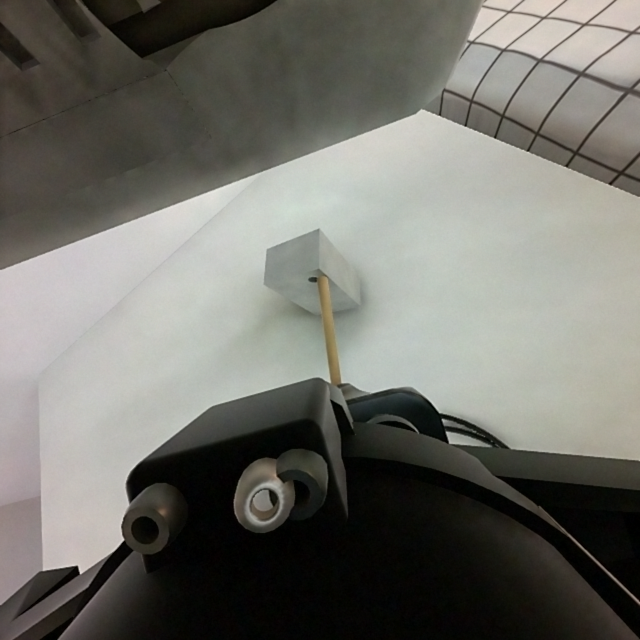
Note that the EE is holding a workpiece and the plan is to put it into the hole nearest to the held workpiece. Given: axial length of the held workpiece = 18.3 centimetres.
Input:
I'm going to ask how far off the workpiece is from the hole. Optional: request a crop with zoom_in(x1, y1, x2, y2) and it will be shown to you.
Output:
zoom_in(270, 250, 370, 350)
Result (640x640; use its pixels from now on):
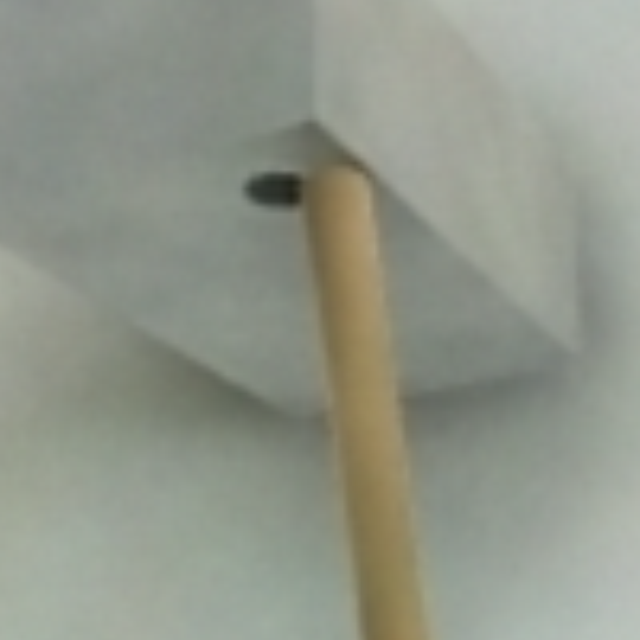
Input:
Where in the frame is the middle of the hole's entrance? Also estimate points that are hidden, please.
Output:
(280, 190)
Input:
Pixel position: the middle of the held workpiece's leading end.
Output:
(333, 185)
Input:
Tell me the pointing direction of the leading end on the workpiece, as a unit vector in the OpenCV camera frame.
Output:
[-0.12, -0.93, 0.34]
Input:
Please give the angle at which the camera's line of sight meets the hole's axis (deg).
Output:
61°
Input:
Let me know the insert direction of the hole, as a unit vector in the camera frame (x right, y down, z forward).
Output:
[0.00, -0.95, 0.32]
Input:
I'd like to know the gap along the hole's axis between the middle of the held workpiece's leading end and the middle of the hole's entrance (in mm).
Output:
2.0 mm
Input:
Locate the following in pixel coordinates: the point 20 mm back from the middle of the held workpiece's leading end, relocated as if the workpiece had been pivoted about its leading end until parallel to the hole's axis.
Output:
(333, 374)
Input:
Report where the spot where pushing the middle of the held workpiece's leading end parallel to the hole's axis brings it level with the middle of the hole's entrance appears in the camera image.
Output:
(333, 167)
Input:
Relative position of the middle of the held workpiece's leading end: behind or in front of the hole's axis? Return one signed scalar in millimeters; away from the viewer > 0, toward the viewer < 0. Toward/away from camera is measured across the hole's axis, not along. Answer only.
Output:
-4.9
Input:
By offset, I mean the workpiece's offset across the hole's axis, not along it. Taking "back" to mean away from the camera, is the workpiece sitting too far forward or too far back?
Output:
too far forward
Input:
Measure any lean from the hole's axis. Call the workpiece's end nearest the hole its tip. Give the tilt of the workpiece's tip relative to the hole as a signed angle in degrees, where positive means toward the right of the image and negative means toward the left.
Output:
-7°
